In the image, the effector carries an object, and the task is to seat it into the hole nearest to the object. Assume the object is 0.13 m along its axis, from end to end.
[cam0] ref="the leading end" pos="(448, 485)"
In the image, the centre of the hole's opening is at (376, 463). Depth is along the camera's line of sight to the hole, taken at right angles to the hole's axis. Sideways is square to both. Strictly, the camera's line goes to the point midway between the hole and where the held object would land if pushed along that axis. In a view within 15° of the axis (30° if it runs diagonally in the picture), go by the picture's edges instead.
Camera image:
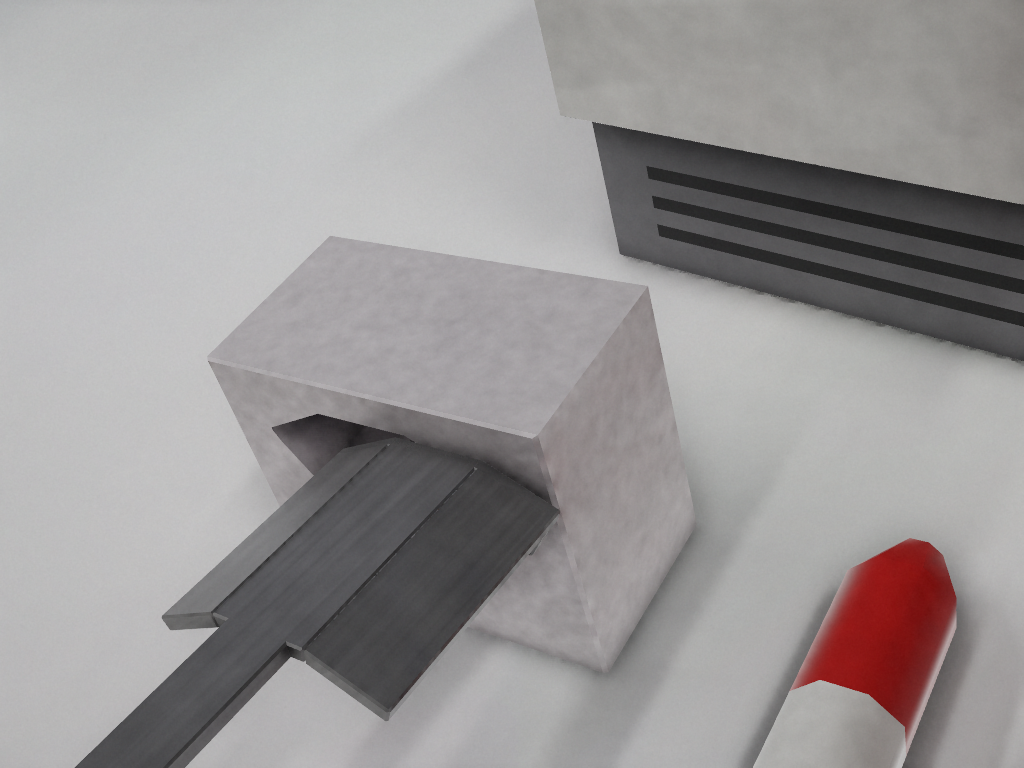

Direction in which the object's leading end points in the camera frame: [0.54, -0.54, 0.65]
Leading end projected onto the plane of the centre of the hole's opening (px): (453, 479)
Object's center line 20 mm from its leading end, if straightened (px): (367, 589)
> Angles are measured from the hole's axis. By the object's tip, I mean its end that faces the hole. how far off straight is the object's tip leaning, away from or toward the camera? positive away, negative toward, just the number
+5°
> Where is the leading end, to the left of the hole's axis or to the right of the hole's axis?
Right
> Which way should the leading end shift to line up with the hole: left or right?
Left
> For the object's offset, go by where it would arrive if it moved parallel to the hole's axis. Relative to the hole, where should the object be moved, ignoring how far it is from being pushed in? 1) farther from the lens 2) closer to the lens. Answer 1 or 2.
1
